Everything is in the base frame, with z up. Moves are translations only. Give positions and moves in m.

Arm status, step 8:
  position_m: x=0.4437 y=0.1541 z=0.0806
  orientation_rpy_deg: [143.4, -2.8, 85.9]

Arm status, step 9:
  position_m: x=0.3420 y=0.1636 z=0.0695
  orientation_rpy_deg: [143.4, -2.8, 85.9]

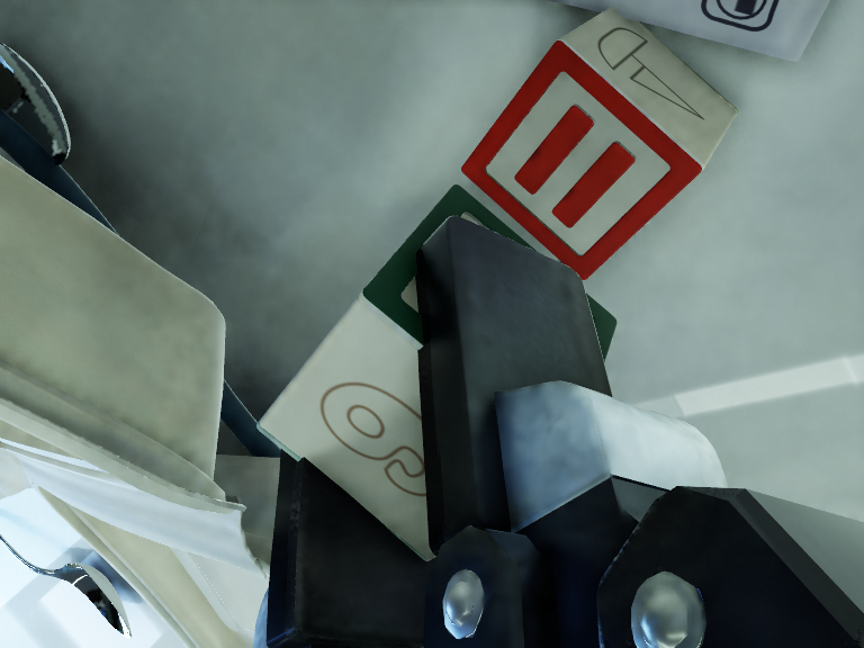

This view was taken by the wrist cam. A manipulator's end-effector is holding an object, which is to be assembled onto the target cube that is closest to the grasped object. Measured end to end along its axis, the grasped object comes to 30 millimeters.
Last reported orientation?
[143.4, -2.8, 85.9]
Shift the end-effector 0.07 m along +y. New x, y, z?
x=0.3420 y=0.2336 z=0.0695
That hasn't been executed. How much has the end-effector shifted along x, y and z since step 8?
x=-0.1017 y=0.0095 z=-0.0111
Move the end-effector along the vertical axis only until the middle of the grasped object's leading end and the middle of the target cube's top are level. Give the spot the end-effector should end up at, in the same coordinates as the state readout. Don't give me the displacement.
x=0.3420 y=0.1636 z=0.0436
